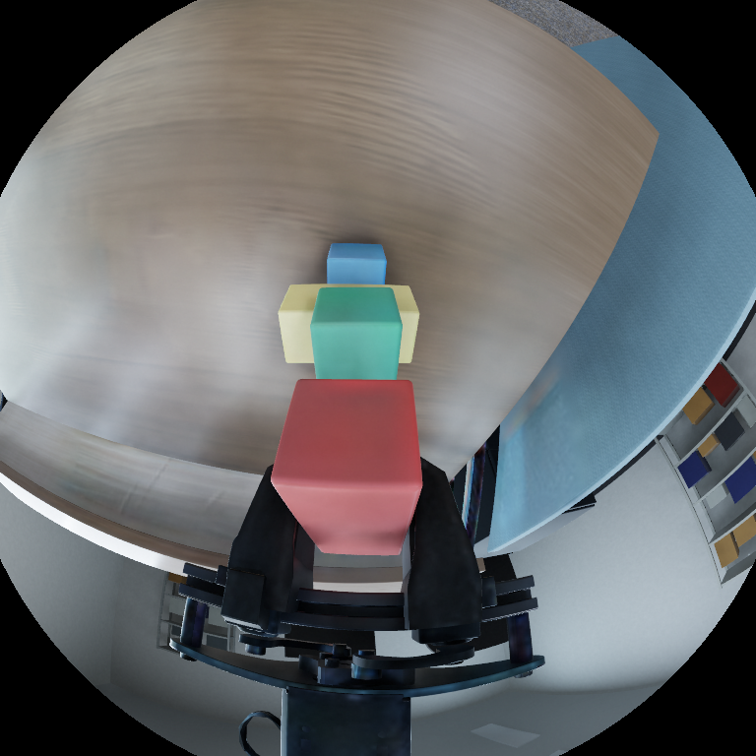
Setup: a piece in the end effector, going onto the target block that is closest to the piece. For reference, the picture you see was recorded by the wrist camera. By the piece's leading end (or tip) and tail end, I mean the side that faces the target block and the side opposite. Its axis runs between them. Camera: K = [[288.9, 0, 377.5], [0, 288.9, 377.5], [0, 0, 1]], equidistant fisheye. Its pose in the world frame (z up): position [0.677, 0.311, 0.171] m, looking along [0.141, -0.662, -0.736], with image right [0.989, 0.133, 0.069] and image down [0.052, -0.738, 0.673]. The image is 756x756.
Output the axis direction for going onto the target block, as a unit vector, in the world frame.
[0.00, 0.00, -1.00]
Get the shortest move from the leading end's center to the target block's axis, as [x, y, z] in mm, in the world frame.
[-0.4, -0.1, 0.0]
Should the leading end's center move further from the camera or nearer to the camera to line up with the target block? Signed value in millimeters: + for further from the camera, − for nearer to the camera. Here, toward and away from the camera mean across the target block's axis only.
0.1
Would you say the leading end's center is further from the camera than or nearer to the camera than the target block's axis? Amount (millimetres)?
nearer, 0.1 mm
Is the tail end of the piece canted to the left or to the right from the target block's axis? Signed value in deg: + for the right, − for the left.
-4
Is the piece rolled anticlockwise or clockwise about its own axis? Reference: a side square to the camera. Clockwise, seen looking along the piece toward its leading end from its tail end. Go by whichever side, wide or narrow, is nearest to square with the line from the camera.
anticlockwise
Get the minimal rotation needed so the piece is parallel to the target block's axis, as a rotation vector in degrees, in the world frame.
[-1, 4, 0]
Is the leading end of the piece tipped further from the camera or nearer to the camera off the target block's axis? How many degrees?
nearer, 1 deg
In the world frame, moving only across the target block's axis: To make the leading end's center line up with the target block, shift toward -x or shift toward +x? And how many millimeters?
-x, 0.4 mm
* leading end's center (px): [359, 445]
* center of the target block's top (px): [356, 393]
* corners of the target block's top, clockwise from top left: [308, 324], [404, 324], [390, 438], [324, 440]
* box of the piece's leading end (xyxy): [296, 376, 413, 486]
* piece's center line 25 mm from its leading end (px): [355, 518]
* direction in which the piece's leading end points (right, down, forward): [0.01, -0.68, 0.73]
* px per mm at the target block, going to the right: 2.6
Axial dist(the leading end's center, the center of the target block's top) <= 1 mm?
no
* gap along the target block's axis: 24.4 mm
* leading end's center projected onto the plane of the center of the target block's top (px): [357, 392]
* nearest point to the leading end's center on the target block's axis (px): [358, 446]
